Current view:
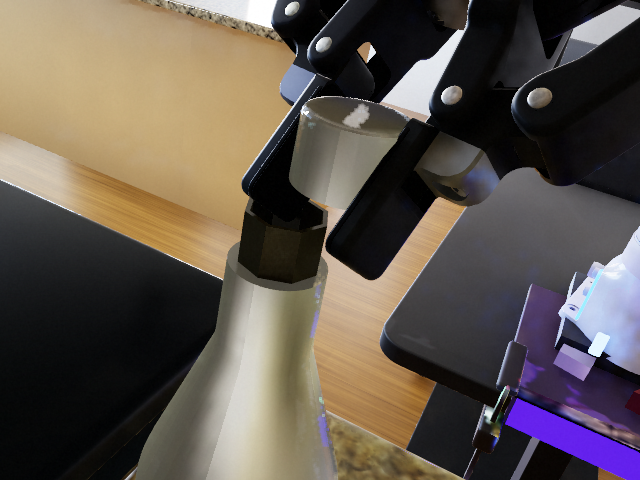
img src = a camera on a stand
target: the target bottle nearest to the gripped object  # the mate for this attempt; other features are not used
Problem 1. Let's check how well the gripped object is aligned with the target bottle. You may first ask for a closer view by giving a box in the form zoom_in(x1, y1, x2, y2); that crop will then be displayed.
zoom_in(170, 30, 510, 370)
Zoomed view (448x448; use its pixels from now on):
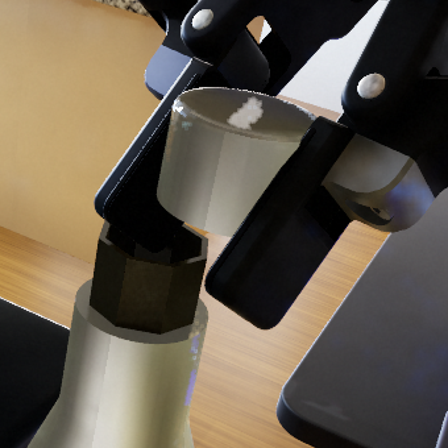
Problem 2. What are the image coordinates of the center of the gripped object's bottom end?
(231, 204)
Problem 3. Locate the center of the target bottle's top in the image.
(155, 238)
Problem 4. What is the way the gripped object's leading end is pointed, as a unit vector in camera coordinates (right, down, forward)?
[-0.18, 0.86, 0.48]
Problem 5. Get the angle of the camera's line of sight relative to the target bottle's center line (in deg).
64°
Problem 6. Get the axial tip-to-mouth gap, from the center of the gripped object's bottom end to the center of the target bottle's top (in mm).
13.9 mm
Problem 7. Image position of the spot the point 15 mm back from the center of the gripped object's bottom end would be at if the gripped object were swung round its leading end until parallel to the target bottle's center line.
(247, 134)
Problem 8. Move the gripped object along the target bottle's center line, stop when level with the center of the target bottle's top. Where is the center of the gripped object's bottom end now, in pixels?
(217, 264)
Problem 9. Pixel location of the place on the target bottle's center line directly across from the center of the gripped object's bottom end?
(165, 179)
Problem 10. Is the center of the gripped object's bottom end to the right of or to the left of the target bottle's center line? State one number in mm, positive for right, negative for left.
14.3
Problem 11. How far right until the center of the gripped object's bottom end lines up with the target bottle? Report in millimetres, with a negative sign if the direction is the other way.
-14.3
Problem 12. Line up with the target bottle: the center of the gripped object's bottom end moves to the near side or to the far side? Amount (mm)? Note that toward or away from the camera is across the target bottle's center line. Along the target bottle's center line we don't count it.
far side, 6.2 mm
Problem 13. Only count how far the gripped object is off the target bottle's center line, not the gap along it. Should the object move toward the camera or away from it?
away
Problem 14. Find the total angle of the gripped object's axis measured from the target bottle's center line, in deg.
1°
